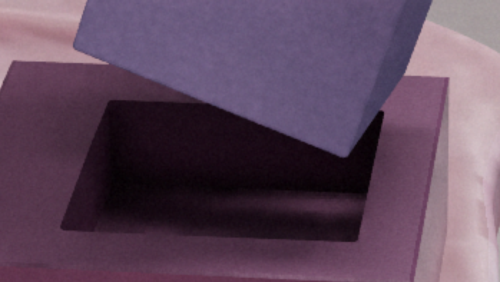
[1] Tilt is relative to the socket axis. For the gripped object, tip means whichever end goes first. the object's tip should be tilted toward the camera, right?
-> no
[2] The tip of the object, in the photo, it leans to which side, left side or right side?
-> left
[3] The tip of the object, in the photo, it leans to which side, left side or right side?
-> left
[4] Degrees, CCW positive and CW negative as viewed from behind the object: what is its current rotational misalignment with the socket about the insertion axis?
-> -8°
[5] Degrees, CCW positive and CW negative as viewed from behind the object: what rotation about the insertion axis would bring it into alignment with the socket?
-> 8°
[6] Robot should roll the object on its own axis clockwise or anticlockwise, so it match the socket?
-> anticlockwise
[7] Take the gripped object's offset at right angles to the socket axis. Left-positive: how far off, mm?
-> -4.5 mm
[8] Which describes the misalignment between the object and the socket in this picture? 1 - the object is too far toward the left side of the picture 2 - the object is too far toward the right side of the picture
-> 2
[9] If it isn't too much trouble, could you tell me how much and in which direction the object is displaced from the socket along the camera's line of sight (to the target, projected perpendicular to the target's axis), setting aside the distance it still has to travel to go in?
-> 1.3 mm toward the camera
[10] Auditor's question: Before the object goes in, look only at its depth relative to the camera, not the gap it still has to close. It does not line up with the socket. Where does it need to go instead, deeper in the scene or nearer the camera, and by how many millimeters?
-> Deeper in the scene, 1.3 mm
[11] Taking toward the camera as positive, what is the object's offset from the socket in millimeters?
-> 1.3 mm
